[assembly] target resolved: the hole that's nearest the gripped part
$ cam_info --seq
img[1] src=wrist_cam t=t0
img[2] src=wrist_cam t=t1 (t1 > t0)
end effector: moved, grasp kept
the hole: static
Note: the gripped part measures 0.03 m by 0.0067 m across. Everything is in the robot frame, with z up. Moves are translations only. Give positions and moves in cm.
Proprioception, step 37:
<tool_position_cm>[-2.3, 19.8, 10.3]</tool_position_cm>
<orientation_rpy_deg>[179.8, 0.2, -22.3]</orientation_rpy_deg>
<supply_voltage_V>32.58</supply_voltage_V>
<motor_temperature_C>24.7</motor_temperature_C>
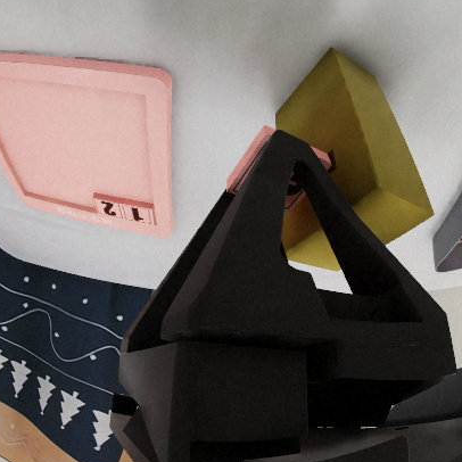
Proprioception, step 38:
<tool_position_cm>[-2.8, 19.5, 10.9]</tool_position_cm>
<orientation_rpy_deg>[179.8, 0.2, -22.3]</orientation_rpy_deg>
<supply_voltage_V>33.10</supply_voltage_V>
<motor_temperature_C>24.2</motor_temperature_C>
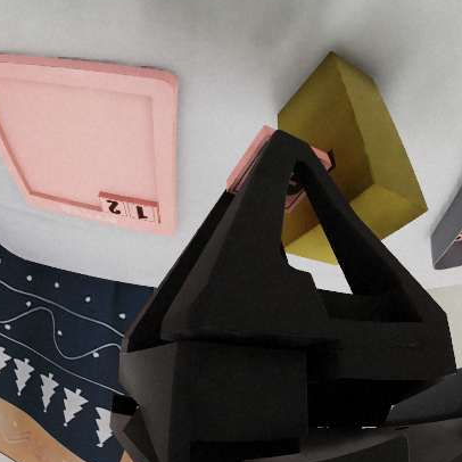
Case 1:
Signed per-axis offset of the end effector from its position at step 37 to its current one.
[-0.5, -0.3, 0.6]
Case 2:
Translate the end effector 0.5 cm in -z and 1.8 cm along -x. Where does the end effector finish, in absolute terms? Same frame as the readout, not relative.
[-4.6, 19.5, 10.4]
